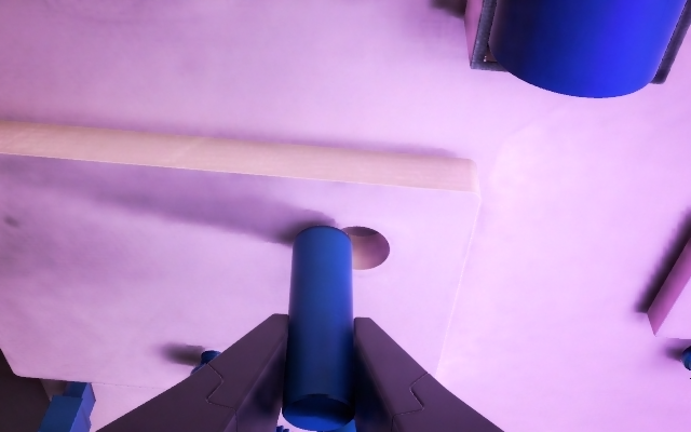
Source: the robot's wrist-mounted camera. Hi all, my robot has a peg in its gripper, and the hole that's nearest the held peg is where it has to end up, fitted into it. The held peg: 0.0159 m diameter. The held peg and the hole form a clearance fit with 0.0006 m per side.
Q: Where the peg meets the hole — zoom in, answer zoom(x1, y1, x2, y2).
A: zoom(130, 72, 490, 432)
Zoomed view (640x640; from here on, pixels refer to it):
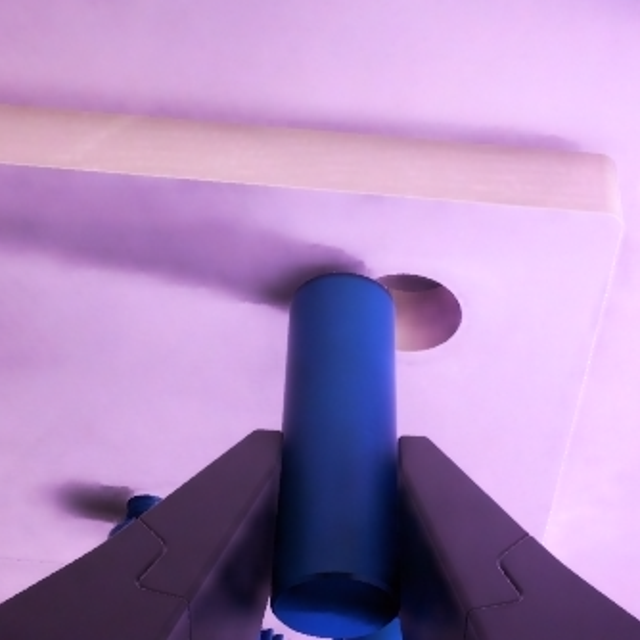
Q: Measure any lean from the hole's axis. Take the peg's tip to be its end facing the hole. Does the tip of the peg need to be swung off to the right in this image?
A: Yes.
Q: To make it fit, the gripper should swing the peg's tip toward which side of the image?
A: Right
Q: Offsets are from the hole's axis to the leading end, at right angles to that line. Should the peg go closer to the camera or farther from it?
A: Farther
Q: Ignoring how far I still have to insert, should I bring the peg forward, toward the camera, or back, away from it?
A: I should bring it back.
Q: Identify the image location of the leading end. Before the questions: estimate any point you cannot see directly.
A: (342, 306)
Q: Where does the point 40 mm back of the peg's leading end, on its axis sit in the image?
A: (337, 540)
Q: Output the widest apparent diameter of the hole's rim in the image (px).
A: 110 px
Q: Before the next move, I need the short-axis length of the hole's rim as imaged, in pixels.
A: 76 px
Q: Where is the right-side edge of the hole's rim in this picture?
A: (461, 320)
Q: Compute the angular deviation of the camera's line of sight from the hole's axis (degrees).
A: 46 deg
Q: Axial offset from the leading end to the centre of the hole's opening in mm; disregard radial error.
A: 4 mm
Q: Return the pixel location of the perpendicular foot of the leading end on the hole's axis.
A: (404, 331)
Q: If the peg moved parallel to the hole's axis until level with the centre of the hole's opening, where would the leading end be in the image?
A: (344, 289)
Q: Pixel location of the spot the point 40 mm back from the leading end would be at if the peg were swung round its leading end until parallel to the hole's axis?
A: (311, 534)
